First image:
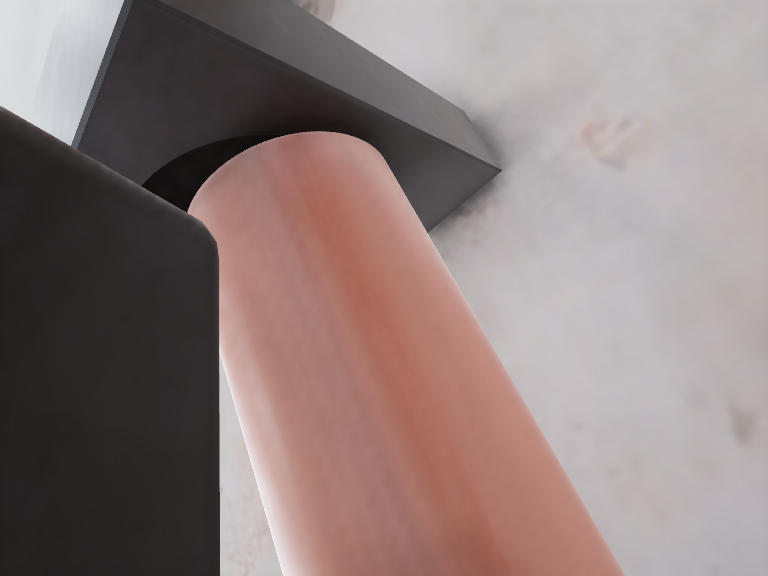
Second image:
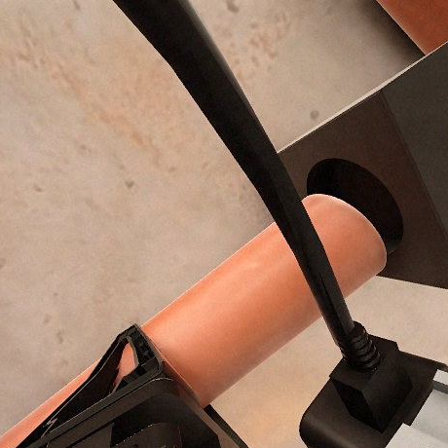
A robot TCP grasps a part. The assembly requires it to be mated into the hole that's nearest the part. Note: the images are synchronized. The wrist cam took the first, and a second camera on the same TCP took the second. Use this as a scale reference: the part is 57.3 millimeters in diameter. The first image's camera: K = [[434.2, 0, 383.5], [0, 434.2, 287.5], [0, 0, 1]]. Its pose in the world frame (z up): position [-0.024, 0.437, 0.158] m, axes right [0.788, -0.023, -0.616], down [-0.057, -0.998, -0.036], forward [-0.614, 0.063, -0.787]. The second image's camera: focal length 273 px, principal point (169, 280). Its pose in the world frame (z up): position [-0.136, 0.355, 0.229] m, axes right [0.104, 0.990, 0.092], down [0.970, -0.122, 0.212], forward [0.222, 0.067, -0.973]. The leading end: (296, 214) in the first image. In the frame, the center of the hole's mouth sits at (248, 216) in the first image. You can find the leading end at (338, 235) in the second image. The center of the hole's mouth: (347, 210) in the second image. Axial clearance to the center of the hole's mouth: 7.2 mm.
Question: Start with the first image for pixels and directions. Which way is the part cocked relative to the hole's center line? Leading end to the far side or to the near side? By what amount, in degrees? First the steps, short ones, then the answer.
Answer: If it were straight, the part would be seen about 57° from end-on
It's seen about 53° from end-on
Its back end leans 57 - 53 = 4° to the near side, so its leading end points to the far side
Answer: far side, 4 degrees

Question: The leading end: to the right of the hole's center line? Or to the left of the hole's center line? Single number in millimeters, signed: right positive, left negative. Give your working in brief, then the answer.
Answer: Leading end at (296, 214), hole at (248, 216)
Gap along the axis ≈ 7.2 mm
Pushed straight in, it lands at (287, 194)
Its miss has a component of 44.7 px right
Scale that way ≈ 3.57 px/mm
Offset = 44.7 / 3.57 = 12.5 mm
Answer: 12.5

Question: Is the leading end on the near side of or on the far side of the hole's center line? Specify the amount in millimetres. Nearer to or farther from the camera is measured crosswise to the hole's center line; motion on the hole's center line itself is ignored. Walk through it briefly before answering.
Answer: The first image: leading end at (296, 214), hole at (248, 216)
The second image: leading end at (338, 235), hole at (347, 210)
Let g be the gap along the axis, d the offset away from the first image's camera, and s the offset to the right in the first image
s ≈ 12.5 mm
In the first image it looks 3.1 mm out along the axis: 0.82 g + 0.57 d - 0.03 s = 3.1
In the second image it looks 8.9 mm across the axis (down is positive): -0.91 d + 0.41 s = 8.9
Solving: g = 7.1 mm, d = -4.1 mm
Answer: near side, 4.1 mm

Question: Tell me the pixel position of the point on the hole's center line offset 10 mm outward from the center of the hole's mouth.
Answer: (258, 244)

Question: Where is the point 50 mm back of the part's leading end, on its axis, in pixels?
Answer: (365, 377)

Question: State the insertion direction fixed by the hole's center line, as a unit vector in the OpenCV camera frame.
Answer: [-0.39, -0.85, 0.35]

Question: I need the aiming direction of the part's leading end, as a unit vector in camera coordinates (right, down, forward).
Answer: [-0.40, -0.82, 0.41]

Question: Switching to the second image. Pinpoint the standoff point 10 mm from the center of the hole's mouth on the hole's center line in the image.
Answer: (331, 220)

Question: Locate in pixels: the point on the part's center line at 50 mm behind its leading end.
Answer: (269, 288)

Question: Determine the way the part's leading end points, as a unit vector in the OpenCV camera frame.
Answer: [0.79, -0.62, -0.02]

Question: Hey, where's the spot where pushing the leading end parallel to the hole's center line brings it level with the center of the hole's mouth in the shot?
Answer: (348, 228)

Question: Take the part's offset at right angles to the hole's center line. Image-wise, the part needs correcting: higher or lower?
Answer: Higher

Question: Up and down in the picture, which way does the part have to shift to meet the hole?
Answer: Up

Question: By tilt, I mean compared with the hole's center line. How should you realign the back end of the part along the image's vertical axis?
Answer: Tilt it up

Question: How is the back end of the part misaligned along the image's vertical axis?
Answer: Tilted down
